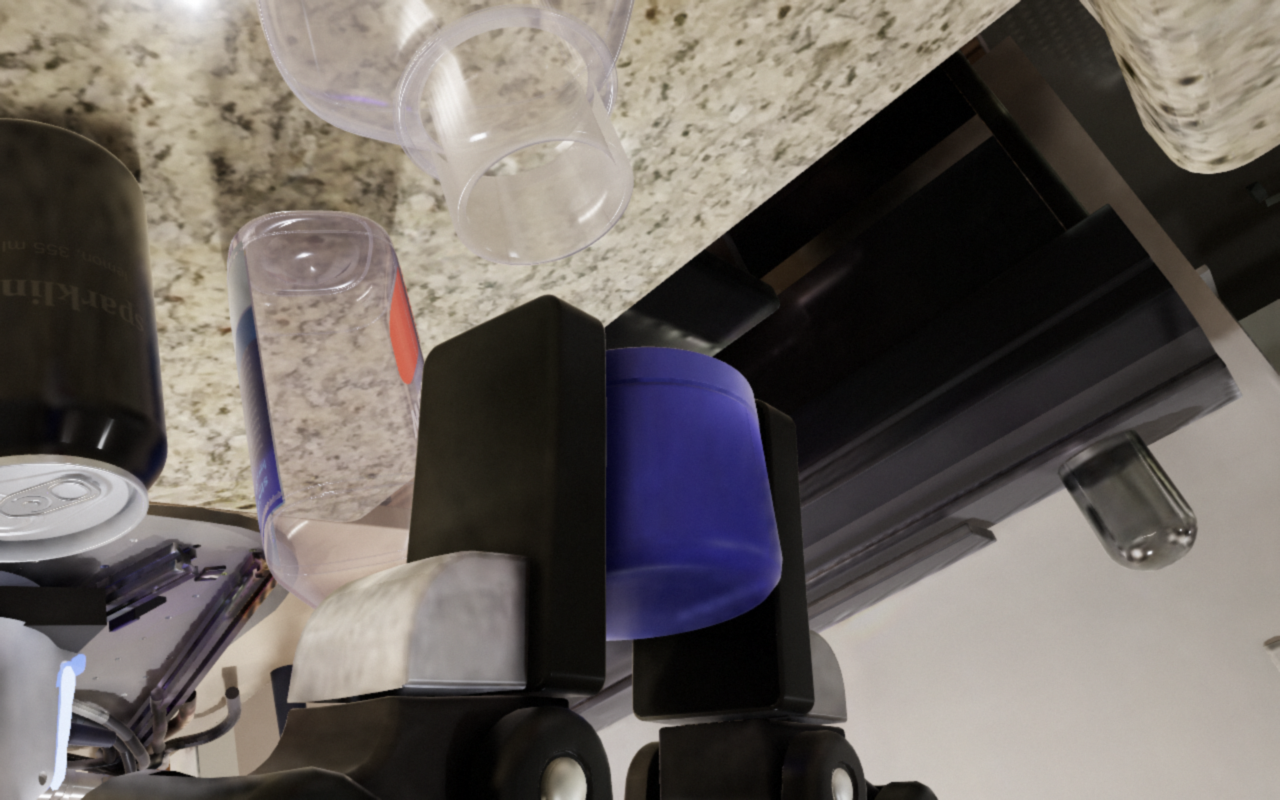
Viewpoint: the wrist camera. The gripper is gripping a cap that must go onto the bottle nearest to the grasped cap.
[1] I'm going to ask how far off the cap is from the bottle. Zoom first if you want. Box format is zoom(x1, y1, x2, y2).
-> zoom(240, 40, 910, 710)
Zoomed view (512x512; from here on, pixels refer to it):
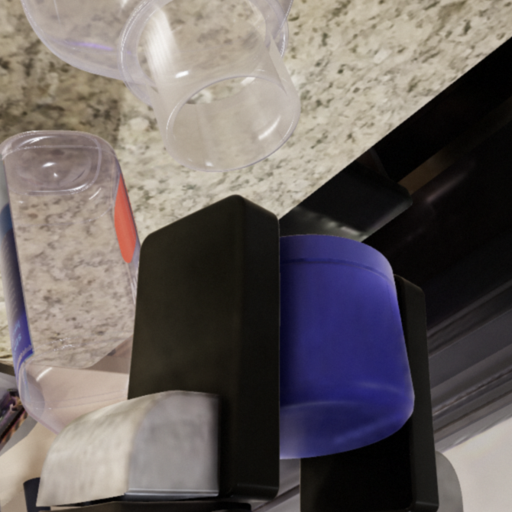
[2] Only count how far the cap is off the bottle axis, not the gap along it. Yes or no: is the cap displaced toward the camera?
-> No
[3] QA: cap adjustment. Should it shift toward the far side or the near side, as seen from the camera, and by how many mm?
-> Near side, 2 mm
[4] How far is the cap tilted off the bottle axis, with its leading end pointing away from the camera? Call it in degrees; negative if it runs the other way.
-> 2.4
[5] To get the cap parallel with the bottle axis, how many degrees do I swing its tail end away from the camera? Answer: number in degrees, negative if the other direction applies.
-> 2.4
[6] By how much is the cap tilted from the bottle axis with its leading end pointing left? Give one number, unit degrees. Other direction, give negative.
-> -12.1
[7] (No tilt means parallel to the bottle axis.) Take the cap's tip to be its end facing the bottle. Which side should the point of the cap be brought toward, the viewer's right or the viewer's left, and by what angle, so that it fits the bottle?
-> The viewer's left, 12.1°
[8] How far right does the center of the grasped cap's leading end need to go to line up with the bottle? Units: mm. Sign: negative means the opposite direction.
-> 0
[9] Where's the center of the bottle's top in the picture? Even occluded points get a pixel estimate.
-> (233, 125)
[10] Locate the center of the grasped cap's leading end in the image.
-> (294, 287)
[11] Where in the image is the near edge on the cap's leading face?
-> (276, 236)
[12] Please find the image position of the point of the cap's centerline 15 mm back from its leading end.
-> (305, 377)
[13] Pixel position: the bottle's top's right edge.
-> (300, 100)
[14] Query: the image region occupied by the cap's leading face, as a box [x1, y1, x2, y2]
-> [195, 232, 392, 330]
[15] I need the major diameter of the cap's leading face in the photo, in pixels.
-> 197
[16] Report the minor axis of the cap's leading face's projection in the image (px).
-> 95
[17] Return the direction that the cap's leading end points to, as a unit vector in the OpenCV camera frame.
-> [-0.11, -0.86, 0.49]
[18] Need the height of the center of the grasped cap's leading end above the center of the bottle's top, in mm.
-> 34
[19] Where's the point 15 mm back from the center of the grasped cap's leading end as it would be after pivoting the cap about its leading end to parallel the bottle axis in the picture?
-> (326, 373)
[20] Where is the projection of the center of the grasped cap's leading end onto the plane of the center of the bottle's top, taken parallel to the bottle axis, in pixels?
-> (236, 130)
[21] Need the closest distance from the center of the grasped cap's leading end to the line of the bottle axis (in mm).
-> 2
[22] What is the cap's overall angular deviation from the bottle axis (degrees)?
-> 12.4
